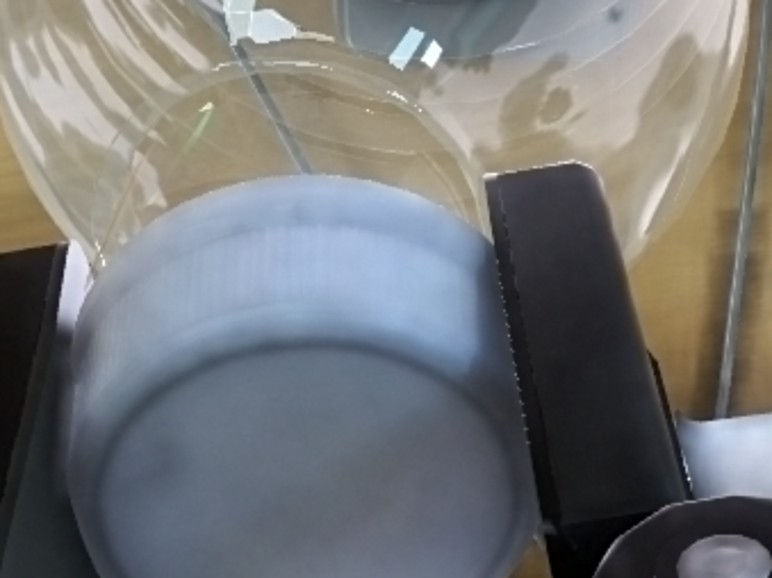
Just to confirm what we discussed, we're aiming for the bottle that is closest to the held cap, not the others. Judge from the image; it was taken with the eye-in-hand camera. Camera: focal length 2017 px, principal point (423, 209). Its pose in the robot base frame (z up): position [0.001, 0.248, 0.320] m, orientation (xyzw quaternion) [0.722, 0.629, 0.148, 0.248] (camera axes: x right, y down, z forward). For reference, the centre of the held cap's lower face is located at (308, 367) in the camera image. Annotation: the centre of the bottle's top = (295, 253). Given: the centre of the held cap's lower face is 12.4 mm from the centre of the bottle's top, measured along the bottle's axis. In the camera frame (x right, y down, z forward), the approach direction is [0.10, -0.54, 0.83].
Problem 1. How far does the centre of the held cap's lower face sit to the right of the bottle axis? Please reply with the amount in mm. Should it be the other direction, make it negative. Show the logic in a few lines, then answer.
Leading end at (308, 367), bottle at (295, 253)
Gap along the axis ≈ 12.4 mm
Pushed straight on, it lands at (336, 252)
Its miss has a component of 39.4 px to the right
Scale that way ≈ 15.28 px/mm
Offset = 39.4 / 15.28 = 2.6 mm
Answer: +2.6

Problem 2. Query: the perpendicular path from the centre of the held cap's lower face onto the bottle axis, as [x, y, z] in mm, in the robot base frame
[-0.2, -2.7, 0.0]

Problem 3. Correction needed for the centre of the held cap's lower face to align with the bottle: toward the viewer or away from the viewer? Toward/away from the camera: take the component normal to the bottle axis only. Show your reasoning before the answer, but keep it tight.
Leading end at (308, 367), bottle at (295, 253)
Gap along the axis ≈ 12.4 mm
Pushed straight on, it lands at (336, 252)
Its miss has a component of 11.2 px toward the viewer
Scale that way ≈ 12.44 px/mm
Offset = 11.2 / 12.44 = 0.9 mm
Answer: Away

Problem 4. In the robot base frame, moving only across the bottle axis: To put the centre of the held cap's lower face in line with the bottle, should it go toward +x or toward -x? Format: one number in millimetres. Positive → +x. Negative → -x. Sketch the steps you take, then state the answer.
Move to the right ≈ -2.6 mm, along [0.39, 0.92, 0.00]
Move away from the viewer ≈ 0.9 mm, along [0.92, -0.39, 0.00]
x: -2.6 × 0.39 + 0.9 × 0.92 = -0.2 mm
Answer: -0.2

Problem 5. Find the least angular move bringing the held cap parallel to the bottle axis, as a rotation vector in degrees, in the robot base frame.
[9, -3, 0]

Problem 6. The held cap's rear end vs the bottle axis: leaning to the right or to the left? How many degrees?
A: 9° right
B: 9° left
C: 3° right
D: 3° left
A
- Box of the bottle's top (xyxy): [88, 69, 502, 415]
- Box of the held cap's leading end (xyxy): [70, 171, 541, 539]
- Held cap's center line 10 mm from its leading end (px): (310, 480)
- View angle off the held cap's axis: 39°
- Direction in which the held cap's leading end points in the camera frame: [-0.06, -0.57, 0.82]
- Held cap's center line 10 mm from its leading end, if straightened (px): (282, 476)
